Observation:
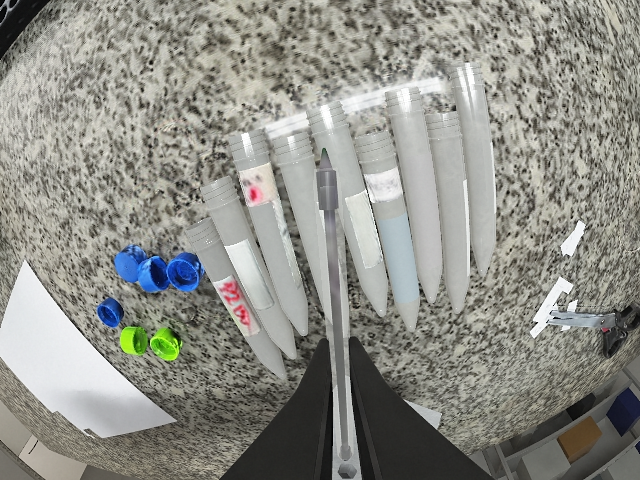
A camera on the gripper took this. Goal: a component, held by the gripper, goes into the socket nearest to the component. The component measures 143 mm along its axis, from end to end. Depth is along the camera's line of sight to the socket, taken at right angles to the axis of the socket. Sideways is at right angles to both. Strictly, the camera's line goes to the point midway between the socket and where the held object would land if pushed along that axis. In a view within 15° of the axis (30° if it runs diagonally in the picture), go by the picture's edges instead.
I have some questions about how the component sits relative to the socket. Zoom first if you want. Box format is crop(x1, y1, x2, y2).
crop(290, 380, 390, 480)
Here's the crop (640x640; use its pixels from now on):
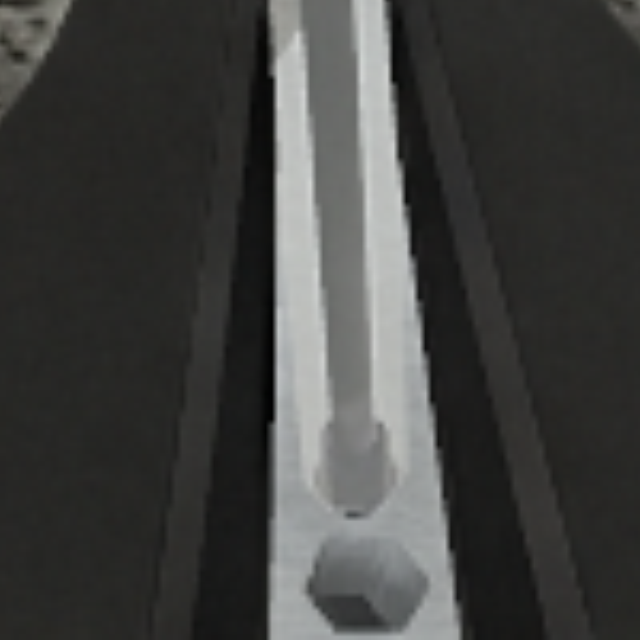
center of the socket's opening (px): [365, 583]
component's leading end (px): [356, 488]
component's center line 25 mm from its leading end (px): [346, 318]
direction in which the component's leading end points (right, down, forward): [0.08, 0.96, 0.27]
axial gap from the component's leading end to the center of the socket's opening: 13.9 mm
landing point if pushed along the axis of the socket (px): [328, 552]
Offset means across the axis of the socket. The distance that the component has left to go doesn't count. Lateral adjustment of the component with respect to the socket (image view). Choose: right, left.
Right
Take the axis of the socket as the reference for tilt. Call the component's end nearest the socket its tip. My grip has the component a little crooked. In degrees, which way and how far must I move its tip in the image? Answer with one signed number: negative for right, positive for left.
13°
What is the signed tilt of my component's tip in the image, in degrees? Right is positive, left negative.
13°
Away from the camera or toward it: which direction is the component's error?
Away from the camera.
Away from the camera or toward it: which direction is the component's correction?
Toward the camera.
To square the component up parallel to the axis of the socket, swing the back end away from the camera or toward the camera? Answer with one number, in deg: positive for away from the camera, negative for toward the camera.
-1
